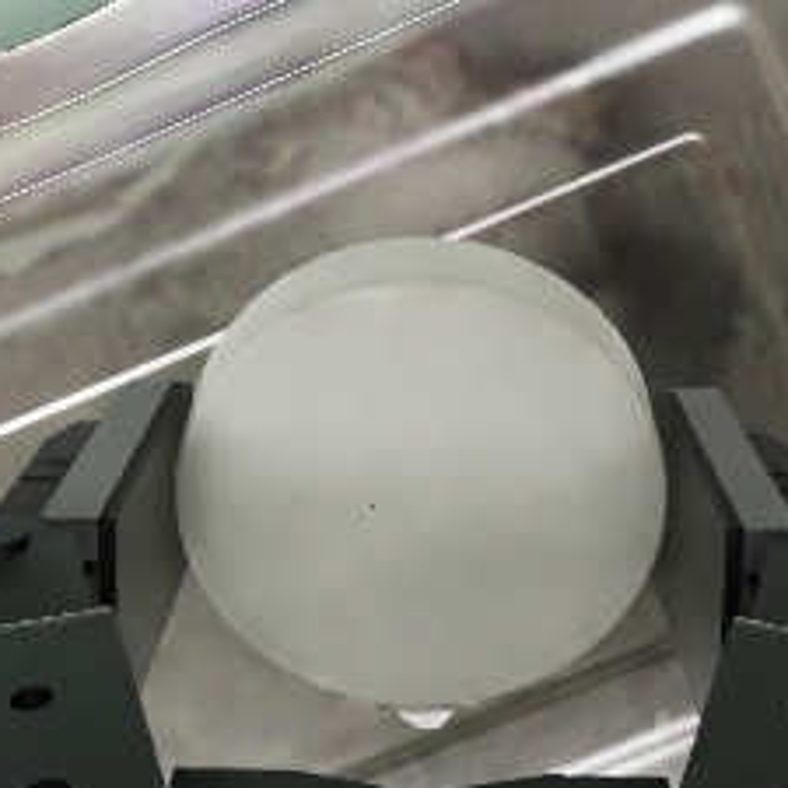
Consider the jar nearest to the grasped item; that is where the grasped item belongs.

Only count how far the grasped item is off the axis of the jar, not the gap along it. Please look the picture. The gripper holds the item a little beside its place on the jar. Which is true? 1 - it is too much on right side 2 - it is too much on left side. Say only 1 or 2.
1
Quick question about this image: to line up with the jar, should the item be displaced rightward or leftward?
It should be displaced leftward.
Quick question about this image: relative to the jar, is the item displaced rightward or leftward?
It's displaced rightward.
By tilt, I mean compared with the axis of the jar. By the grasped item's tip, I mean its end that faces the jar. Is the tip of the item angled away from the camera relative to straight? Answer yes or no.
no
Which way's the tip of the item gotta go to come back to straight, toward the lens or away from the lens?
Away
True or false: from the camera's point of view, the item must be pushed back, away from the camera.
True
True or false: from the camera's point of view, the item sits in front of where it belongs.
True
